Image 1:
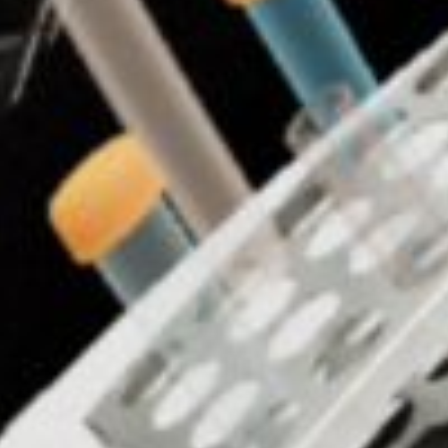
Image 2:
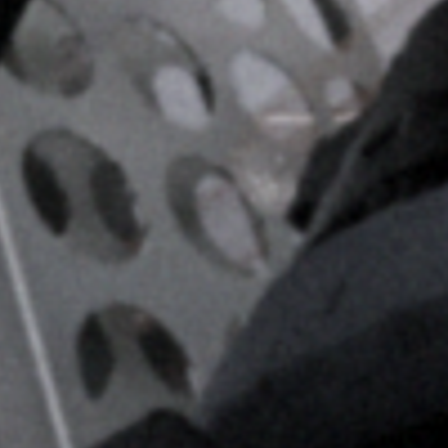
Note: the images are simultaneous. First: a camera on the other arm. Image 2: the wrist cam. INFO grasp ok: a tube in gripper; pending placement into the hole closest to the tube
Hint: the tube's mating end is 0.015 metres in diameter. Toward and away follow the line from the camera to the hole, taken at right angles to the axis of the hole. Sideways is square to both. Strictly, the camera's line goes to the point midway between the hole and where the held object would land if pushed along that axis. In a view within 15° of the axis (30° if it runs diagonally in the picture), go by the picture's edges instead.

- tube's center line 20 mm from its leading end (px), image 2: (357, 101)
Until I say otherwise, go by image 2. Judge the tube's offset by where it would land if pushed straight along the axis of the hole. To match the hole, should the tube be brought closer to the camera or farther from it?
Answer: Closer
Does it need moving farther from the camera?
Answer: No.
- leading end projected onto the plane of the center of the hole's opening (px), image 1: (279, 300)
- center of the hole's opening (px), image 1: (262, 307)
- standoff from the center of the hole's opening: 2.4 mm
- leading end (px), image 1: (273, 291)
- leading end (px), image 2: (248, 190)
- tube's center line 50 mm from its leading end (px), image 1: (148, 92)
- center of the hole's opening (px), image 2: (219, 216)
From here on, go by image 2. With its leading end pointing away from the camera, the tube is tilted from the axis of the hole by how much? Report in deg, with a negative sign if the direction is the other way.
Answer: -1
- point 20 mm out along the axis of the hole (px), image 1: (209, 233)
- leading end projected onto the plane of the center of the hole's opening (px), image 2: (235, 200)
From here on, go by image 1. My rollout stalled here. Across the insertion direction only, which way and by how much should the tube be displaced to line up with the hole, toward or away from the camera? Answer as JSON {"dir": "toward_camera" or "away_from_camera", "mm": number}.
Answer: {"dir": "away_from_camera", "mm": 3.9}
